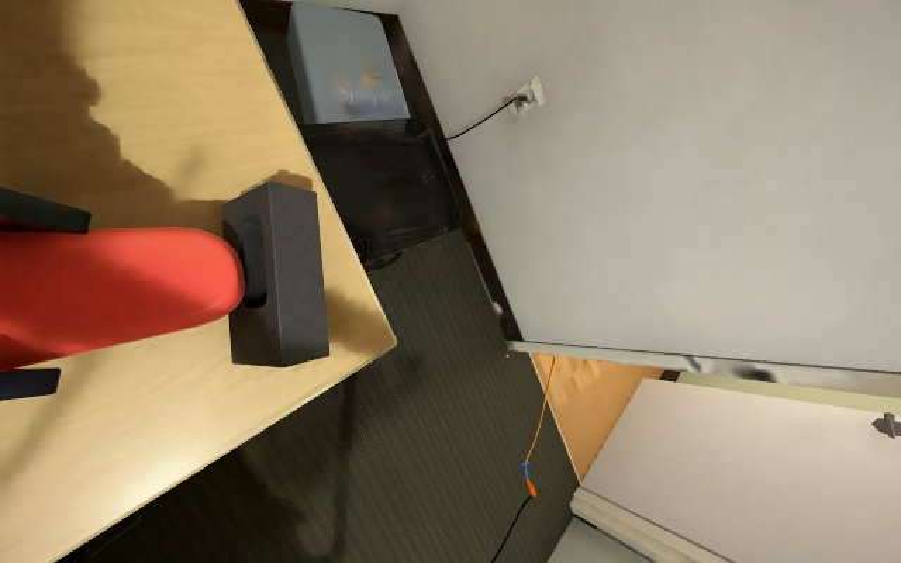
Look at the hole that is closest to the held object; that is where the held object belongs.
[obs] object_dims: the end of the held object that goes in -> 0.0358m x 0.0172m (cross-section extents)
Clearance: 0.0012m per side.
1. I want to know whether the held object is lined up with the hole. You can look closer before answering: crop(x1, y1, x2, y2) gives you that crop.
crop(0, 30, 440, 470)
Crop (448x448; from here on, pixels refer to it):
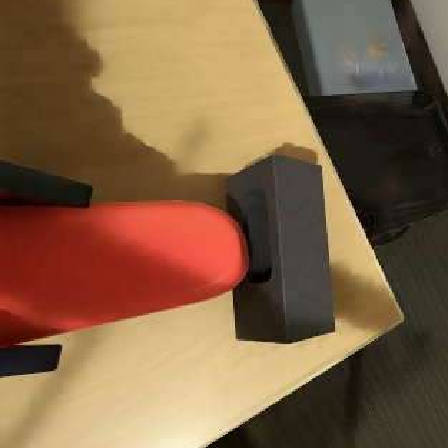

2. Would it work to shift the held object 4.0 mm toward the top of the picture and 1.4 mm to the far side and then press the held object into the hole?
Not yet. Tilt the held object's tail end 10° toward the top of the picture and 32° to the near side, pivoting on its leading end. Turn it 3° clockwise, as seen from its tail end. Then make that move, and slide it straight in.

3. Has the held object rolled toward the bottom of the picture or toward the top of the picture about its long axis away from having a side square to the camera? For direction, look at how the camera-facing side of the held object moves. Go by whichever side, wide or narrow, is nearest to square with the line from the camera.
Up
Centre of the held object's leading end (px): [244, 245]
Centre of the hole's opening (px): [256, 235]
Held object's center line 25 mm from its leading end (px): [159, 256]
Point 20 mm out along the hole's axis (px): [192, 233]
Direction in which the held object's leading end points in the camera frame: [0.88, -0.17, 0.44]
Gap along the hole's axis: 4.6 mm
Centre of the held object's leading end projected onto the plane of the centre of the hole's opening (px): [257, 245]
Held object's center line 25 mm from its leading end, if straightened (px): [155, 244]
